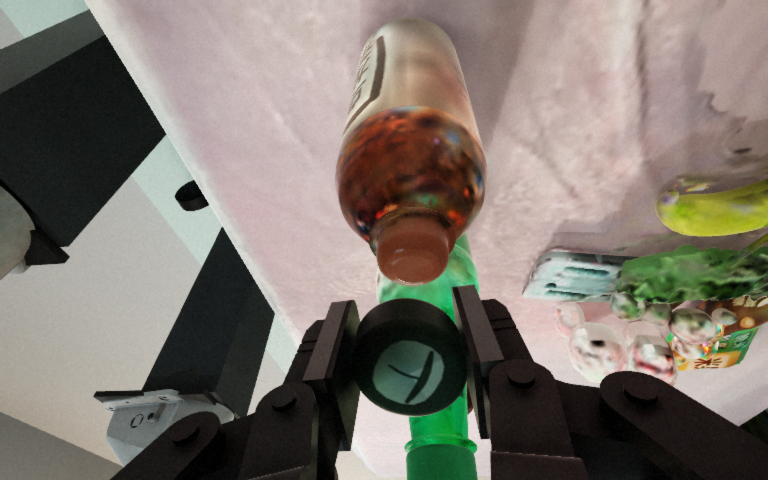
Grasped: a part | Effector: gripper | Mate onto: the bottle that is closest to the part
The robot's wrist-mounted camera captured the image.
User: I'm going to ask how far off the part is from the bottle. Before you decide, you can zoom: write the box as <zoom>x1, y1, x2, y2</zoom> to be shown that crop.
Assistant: <zoom>300, 220, 510, 430</zoom>
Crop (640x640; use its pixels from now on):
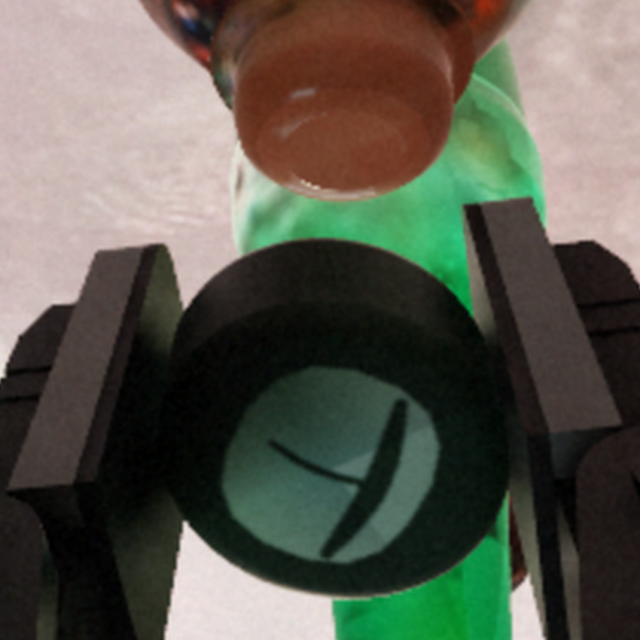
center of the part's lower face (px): (328, 367)
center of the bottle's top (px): (344, 152)
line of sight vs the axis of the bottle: 49 degrees
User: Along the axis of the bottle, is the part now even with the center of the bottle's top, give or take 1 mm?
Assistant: no
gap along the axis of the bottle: 27.4 mm
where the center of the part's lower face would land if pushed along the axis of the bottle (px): (324, 155)
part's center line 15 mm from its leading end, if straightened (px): (332, 517)
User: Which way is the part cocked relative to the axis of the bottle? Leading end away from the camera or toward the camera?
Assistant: away
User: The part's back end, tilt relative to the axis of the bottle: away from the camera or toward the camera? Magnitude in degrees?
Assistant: toward, 28 degrees
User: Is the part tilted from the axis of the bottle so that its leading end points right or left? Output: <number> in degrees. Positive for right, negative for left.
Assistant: +1
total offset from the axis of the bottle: 2.3 mm
